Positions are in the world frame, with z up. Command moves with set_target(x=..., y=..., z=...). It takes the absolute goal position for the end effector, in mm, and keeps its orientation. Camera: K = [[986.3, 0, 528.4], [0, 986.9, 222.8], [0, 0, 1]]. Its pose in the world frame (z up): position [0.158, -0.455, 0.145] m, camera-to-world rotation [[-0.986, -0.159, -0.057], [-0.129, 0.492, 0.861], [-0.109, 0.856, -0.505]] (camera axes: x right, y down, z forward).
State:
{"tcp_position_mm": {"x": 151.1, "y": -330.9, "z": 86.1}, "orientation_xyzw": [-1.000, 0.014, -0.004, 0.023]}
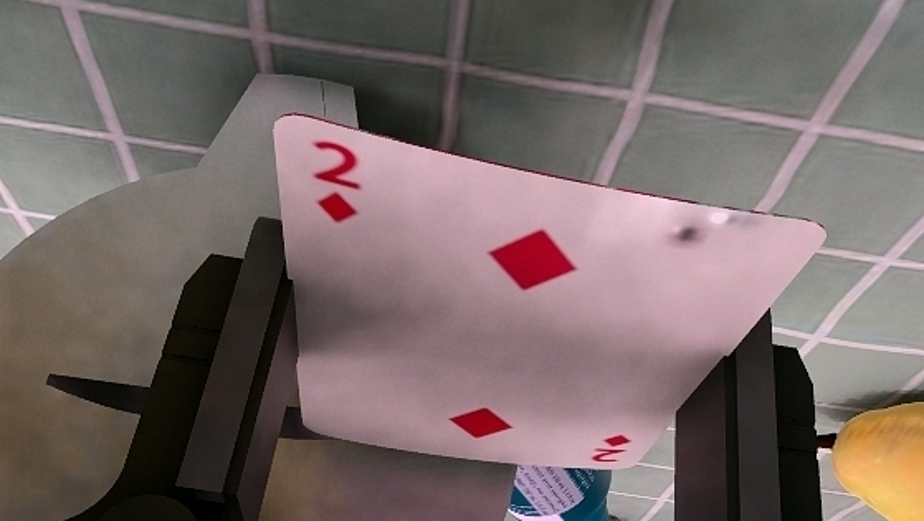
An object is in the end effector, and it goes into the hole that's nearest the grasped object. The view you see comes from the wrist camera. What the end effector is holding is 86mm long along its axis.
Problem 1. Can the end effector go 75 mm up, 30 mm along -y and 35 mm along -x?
set_target(x=116.1, y=-360.9, z=161.1)
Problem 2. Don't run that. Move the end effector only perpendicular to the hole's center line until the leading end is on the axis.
set_target(x=193.9, y=-330.9, z=84.5)
